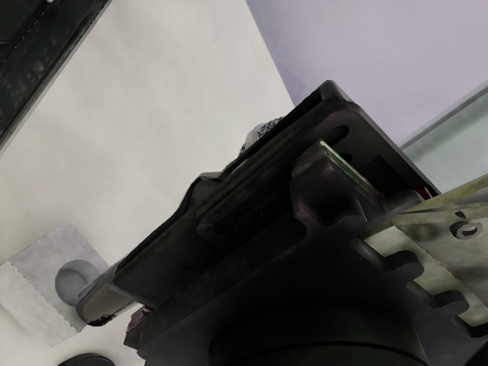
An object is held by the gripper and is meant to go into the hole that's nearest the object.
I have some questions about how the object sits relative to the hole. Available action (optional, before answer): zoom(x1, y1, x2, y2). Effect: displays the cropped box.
zoom(40, 216, 190, 366)
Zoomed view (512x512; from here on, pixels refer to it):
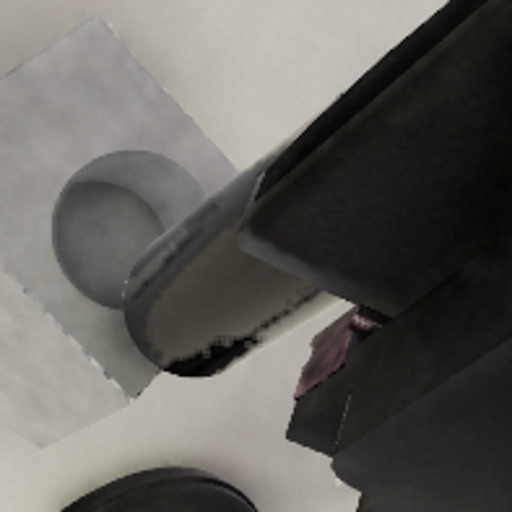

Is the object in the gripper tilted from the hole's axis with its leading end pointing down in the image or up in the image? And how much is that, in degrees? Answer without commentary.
Down, 3 degrees

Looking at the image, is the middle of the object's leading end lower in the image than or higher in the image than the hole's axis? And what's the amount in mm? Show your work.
Leading end at (196,302), hole at (136,228)
Gap along the axis ≈ 4.6 mm
Pushed straight in, it lands at (186,307)
Its miss has a component of 94.2 px down in the image
Scale that way ≈ 4.12 px/mm
Offset = 94.2 / 4.12 = 22.9 mm
Answer: Lower, 22.9 mm

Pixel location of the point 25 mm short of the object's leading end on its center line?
(243,269)

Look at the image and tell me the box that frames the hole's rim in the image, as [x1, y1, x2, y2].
[51, 149, 214, 311]

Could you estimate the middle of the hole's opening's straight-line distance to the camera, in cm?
32.2 cm

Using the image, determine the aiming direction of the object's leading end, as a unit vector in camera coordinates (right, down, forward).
[-0.67, 0.50, 0.55]

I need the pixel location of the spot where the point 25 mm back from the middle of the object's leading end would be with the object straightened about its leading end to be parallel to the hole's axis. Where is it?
(251,271)
